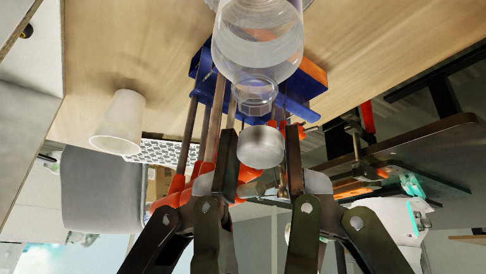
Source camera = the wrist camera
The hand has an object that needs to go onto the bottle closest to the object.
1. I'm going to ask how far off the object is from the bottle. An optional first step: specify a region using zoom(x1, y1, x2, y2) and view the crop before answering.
zoom(220, 80, 330, 190)
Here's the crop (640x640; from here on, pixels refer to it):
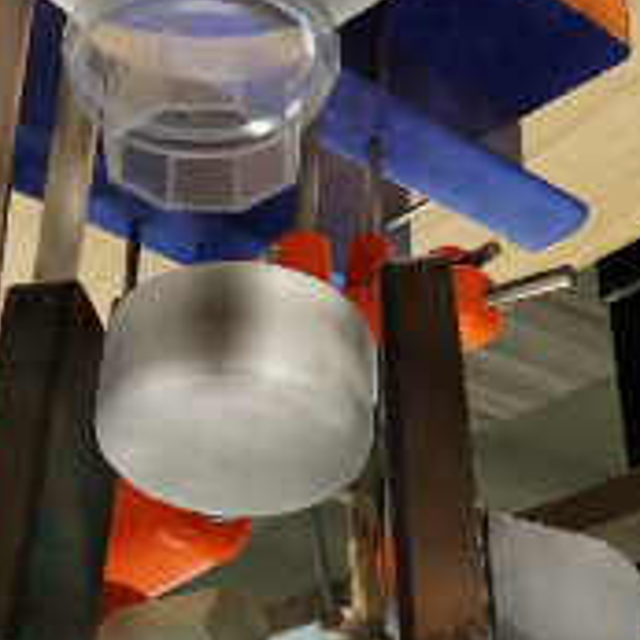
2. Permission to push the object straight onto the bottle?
No. Swing the object's back end 10° away from the camera, pivoting on its leading end. Move the object 4.2 mm left. Then guide it straight on.
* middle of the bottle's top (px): (202, 160)
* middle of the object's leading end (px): (238, 349)
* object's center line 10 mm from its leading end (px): (232, 435)
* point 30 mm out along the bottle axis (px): (192, 420)
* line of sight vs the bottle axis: 56°
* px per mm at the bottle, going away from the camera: 5.3
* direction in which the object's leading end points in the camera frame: [0.10, -0.79, 0.60]
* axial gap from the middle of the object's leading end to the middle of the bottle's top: 22.4 mm
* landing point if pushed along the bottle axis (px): (242, 159)
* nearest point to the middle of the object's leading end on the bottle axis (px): (195, 350)
